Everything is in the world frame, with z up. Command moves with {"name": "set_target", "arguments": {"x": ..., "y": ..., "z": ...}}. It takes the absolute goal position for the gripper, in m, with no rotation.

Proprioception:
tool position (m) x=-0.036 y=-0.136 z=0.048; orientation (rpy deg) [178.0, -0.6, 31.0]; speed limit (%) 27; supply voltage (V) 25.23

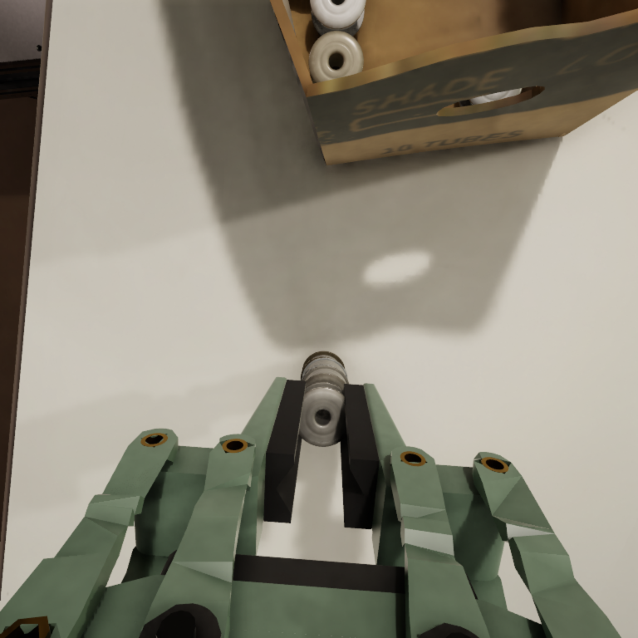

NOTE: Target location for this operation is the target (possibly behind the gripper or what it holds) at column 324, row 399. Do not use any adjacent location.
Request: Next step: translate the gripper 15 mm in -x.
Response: {"name": "set_target", "arguments": {"x": -0.051, "y": -0.136, "z": 0.048}}
